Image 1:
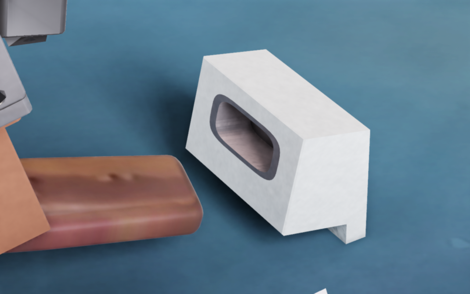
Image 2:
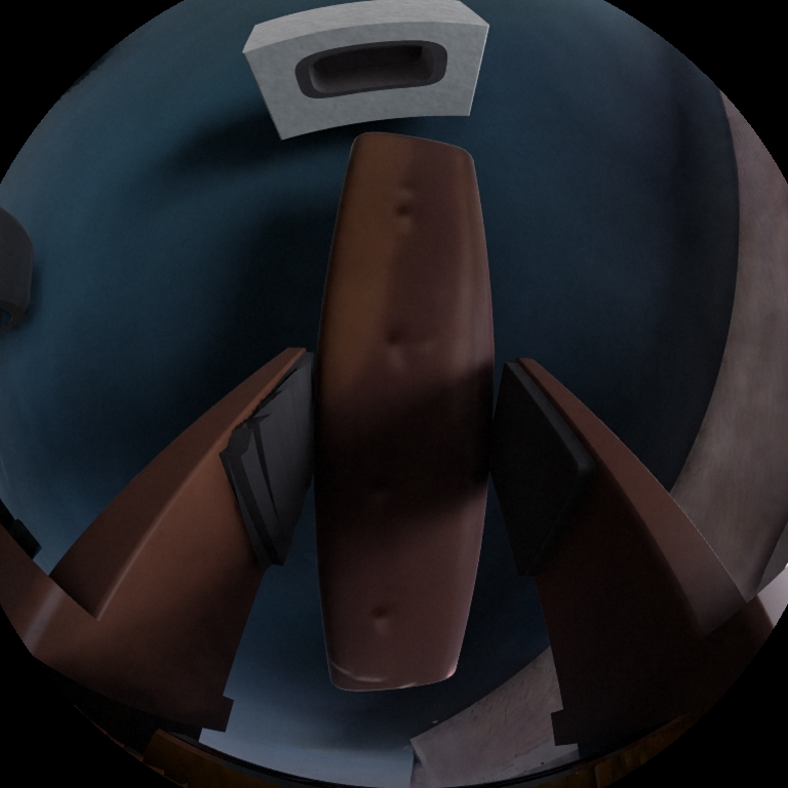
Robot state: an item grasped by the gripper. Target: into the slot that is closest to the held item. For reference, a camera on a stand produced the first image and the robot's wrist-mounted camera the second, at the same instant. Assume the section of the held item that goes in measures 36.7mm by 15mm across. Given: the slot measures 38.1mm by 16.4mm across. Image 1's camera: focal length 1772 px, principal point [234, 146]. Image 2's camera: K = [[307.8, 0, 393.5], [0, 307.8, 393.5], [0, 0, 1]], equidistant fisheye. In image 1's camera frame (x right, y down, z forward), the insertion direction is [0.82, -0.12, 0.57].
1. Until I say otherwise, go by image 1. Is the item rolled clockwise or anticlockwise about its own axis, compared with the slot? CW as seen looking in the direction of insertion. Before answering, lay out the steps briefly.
Across its leading end, its midline runs from [186, 205] to [193, 181]
Matched to the slot, that would run from [187, 207] to [192, 179]
So it's rolled about 11° clockwise
So: Clockwise

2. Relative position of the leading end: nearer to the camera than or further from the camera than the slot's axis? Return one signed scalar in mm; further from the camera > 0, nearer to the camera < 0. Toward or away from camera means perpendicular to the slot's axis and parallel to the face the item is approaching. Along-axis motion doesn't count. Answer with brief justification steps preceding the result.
Image 1: leading end at [190, 193], slot at [243, 136]
Image 2: leading end at [412, 147], slot at [372, 67]
Let g be the gap along the axis, d the offset away from image 1's camera, and s the offset downward in image 1
s ≈ 18.4 mm
In image 1 it looks 23.1 mm out along the axis: 0.82 g + 0.57 d - 0.01 s = 23.1
In image 2 it looks 4.7 mm across the axis (right is positive): -0.91 d + 0.41 s = 4.7
Solving: g = 26.2 mm, d = 3.1 mm
So: 3.1

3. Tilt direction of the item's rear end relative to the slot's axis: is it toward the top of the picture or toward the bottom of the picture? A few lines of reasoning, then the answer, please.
Leading end at [190, 193]
50 mm back along its center line: [64, 201]
If it were straight, that would be at [75, 212]
The difference has a component of 12.2 px toward the top of the picture
At about 2.75 px/mm, that's 12.2 / 2.75 = 4.4 mm
Its rear end leans asin(4.4 / 50) = 5° that way, so its leading end points toward the bottom of the picture
So: Up

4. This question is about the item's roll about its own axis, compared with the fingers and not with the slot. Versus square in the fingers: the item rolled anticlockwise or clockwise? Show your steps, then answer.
Across its leading end, its midline runs from [186, 205] to [193, 181]
Square in the fingers, that would run from [187, 207] to [192, 179]
So it's rolled about 12° clockwise
So: Clockwise

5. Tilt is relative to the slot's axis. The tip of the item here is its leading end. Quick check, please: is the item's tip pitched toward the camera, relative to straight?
Yes
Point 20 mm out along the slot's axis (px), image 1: [200, 142]
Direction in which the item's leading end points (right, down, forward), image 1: [0.91, -0.05, 0.41]
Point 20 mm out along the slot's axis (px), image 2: [381, 96]
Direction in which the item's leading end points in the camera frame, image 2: [0.04, -1.00, 0.01]
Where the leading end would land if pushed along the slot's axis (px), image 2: [398, 104]
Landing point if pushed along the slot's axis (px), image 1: [246, 184]
